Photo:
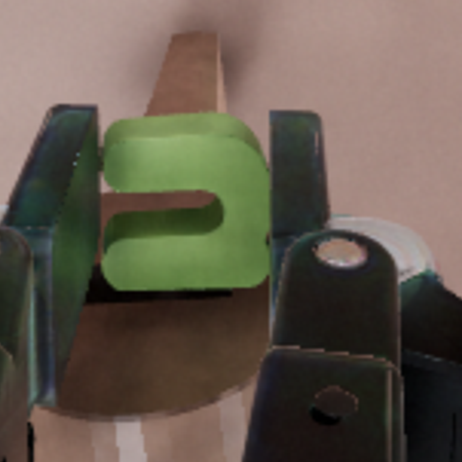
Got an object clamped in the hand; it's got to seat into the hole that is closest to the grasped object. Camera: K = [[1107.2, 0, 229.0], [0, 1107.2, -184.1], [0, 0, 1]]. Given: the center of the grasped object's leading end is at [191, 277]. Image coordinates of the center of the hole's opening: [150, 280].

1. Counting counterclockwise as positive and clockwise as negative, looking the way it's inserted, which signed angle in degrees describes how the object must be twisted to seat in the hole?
-9.0°

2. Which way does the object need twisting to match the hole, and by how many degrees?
Clockwise, 9.0°

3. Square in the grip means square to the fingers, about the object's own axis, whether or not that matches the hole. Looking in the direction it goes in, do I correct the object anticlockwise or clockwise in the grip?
clockwise

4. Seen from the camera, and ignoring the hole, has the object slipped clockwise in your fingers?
No

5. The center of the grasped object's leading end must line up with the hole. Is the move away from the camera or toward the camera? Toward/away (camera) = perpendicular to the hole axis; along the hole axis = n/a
Away

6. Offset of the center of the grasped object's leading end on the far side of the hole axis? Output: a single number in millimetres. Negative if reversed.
-8.4

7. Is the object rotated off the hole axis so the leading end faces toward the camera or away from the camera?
Toward

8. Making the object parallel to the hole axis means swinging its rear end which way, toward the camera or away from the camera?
Toward

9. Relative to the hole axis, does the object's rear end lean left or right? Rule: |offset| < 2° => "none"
Right

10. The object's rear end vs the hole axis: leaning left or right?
Right
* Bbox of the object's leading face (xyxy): [117, 256, 267, 300]
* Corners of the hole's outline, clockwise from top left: [75, 265], [234, 256], [231, 297], [64, 305]
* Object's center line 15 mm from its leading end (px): [186, 179]
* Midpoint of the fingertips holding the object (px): [191, 178]
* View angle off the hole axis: 52.5°
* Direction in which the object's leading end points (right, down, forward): [0.04, 0.99, 0.12]
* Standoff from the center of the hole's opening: 5.7 mm
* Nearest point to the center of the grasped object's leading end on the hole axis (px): [146, 248]
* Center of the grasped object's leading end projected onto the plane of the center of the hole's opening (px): [195, 310]
